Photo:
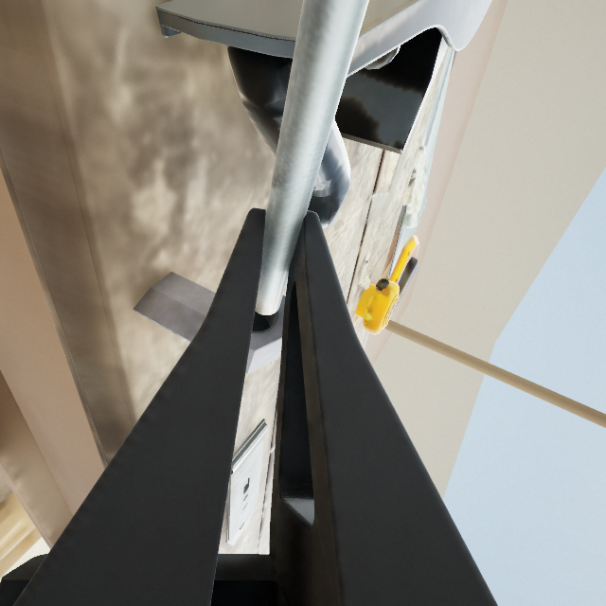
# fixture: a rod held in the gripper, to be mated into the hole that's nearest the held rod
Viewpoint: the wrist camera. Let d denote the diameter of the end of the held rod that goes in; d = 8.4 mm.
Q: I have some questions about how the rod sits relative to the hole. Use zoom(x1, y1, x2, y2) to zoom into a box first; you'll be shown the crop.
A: zoom(220, 230, 380, 390)
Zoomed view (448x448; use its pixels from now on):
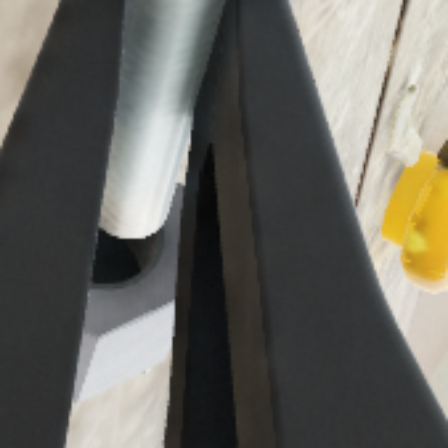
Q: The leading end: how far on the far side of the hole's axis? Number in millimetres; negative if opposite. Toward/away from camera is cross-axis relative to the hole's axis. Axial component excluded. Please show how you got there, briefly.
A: Leading end at (127, 207), hole at (102, 232)
Gap along the axis ≈ 10.2 mm
Pushed straight in, it lands at (114, 250)
Its miss has a component of 13.4 px toward the camera
Scale that way ≈ 7.89 px/mm
Offset = 13.4 / 7.89 = 1.7 mm
Final answer: -1.7
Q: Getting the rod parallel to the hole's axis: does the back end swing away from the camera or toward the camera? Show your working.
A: If it were straight, the rod would be seen about 29° from end-on
It's seen about 32° from end-on
Its back end leans 32 - 29 = 3° away from the camera, so its leading end points toward the camera
Final answer: toward
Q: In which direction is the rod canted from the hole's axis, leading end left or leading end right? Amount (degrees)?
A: right, 2°
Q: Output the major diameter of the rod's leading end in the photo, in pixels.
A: 80 px
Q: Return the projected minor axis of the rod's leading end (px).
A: 67 px
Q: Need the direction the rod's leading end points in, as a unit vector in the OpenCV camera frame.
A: [-0.20, 0.52, 0.83]
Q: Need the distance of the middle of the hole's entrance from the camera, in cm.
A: 12.7 cm
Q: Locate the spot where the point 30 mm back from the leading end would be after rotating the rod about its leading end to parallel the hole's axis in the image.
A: (180, 37)
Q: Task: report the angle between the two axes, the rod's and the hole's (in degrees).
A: 4°
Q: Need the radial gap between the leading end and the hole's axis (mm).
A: 2.5 mm
